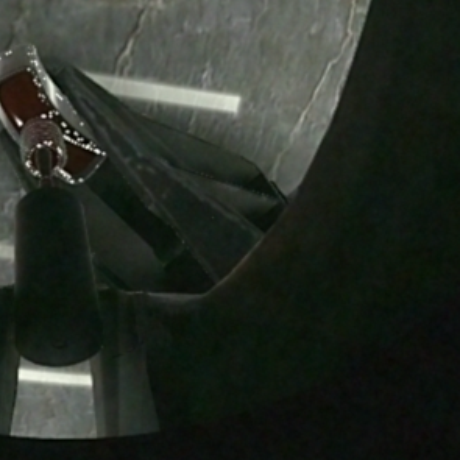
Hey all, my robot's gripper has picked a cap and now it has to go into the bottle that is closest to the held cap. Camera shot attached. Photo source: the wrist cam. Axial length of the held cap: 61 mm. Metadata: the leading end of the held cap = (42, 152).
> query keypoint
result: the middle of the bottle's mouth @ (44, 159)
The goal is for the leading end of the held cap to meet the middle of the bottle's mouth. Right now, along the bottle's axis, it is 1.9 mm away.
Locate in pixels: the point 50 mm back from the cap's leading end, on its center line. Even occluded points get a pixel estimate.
(55, 298)
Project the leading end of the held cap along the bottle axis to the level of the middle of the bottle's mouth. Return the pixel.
(42, 148)
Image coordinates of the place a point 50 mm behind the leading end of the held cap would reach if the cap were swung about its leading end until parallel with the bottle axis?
(49, 281)
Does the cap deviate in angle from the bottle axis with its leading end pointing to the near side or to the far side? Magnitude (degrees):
Near side, 5°
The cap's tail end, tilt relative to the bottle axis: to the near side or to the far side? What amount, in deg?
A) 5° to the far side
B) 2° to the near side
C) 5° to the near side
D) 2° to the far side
A
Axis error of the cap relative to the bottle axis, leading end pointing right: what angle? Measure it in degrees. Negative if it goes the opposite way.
-1
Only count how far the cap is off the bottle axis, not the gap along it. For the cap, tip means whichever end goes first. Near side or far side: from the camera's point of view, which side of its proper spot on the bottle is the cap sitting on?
Near side
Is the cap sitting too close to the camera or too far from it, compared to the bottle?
Too close
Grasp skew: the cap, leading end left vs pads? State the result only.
Yes
